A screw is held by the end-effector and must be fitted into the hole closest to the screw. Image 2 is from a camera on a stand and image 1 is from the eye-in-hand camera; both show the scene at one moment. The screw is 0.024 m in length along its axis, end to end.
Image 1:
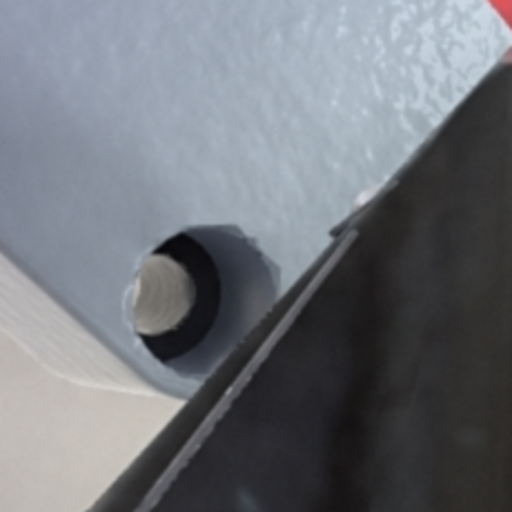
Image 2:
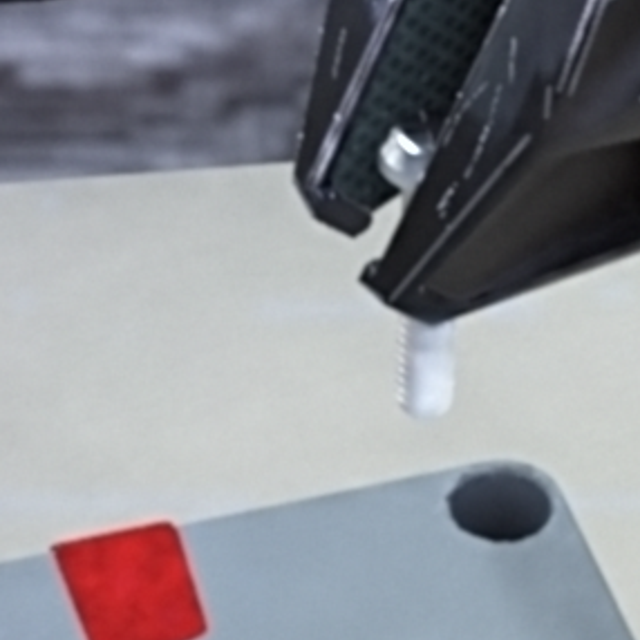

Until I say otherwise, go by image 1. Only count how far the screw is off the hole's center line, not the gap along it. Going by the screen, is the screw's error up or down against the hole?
The error is up on the screen.
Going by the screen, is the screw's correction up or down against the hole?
The correction is down on the screen.
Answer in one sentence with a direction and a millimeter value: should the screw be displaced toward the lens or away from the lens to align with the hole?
It should be displaced 4 mm toward the lens.
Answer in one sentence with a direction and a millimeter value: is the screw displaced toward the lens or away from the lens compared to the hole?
It is displaced 4 mm away from the lens.
